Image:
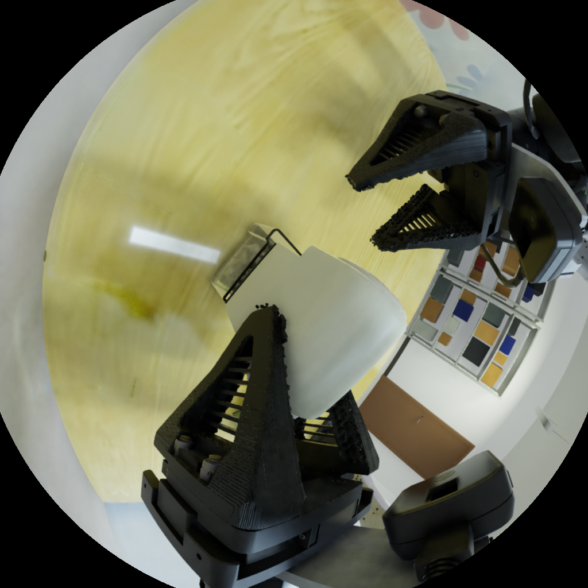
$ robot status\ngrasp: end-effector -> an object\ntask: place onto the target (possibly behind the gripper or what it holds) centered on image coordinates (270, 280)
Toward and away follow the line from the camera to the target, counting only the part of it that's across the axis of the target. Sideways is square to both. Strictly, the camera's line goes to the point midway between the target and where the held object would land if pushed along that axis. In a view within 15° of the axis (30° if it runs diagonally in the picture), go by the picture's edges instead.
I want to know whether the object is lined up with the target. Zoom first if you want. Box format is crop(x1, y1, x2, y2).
crop(200, 190, 450, 440)
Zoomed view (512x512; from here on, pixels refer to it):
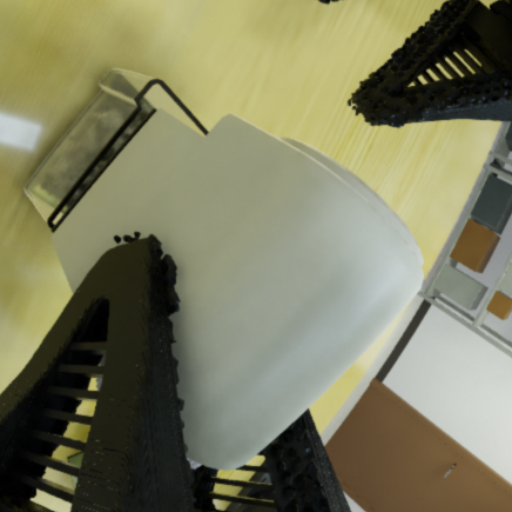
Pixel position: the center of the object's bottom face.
(155, 210)
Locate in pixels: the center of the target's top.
(145, 186)
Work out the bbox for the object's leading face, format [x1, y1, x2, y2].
[48, 104, 246, 295]
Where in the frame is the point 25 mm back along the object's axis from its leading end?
(190, 252)
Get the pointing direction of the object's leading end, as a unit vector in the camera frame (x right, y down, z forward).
[-0.45, -0.45, 0.77]
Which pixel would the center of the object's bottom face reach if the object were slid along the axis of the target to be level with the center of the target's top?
(141, 199)
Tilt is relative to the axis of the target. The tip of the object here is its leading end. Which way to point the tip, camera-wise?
Toward the camera.
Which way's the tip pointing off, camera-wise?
Away from the camera.
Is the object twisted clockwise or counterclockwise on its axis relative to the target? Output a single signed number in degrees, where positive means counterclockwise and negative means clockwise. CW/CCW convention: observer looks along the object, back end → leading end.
1
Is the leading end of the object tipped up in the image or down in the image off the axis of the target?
Up
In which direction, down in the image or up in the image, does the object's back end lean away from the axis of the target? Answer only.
Down
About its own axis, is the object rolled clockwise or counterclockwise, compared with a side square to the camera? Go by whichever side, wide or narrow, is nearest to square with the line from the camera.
Counterclockwise
